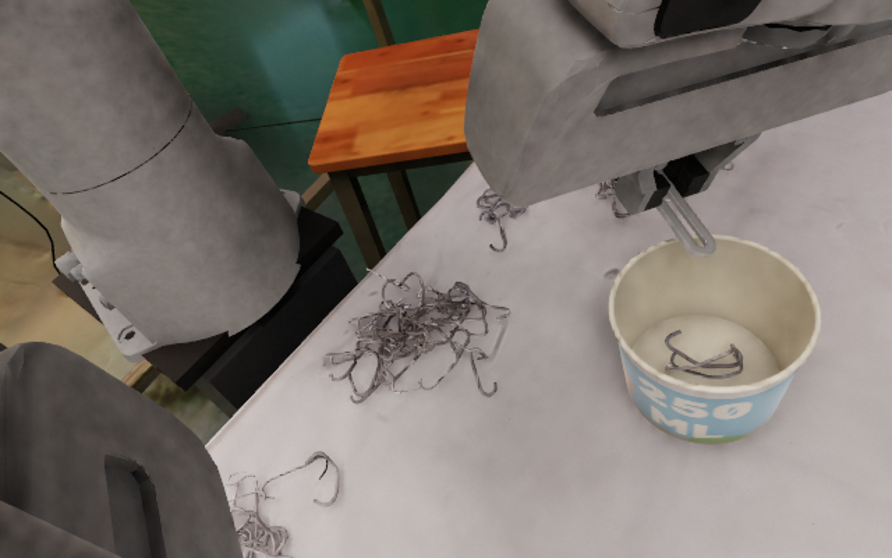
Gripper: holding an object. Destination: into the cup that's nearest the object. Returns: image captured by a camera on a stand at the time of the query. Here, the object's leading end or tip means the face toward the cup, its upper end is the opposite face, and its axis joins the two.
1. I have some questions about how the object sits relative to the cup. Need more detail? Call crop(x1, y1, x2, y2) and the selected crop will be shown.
crop(382, 0, 892, 510)
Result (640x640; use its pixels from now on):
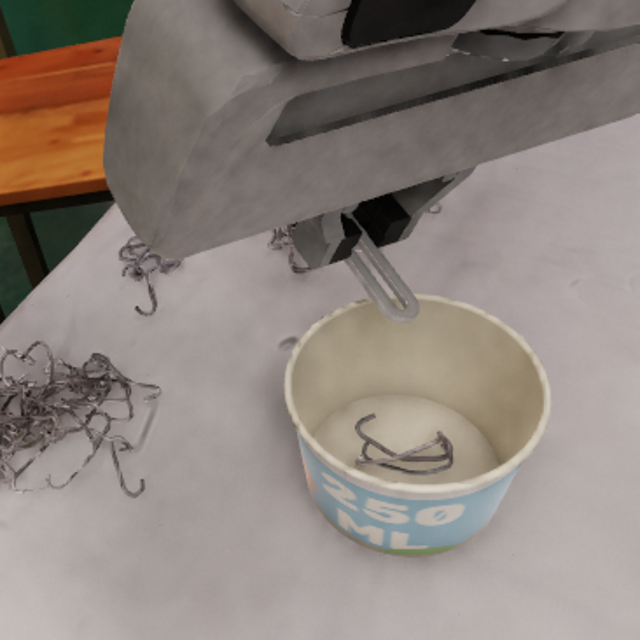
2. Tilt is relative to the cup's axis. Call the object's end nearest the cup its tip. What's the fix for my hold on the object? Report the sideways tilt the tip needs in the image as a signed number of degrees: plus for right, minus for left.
19°
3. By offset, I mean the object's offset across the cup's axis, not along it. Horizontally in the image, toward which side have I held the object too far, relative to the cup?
The left.
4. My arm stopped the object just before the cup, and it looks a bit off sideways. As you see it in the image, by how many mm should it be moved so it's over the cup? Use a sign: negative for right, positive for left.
-21 mm
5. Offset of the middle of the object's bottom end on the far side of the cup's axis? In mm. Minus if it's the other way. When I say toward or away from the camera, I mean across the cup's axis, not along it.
23
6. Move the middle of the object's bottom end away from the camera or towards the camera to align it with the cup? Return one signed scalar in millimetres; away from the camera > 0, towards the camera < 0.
-23
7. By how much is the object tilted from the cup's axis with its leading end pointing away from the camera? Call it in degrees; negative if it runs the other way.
5
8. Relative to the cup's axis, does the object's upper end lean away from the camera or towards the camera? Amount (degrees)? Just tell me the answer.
5° towards
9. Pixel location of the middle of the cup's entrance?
[411, 381]
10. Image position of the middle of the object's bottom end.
[362, 261]
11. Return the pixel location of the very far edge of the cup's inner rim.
[415, 296]
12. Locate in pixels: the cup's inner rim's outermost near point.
[405, 482]
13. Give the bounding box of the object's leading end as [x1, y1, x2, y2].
[305, 200, 423, 328]
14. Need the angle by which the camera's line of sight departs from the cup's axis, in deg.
37
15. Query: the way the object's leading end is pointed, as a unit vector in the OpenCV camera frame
[-0.06, 0.51, 0.86]
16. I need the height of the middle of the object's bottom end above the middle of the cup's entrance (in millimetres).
42
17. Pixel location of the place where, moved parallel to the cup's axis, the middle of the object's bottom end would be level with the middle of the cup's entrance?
[359, 333]
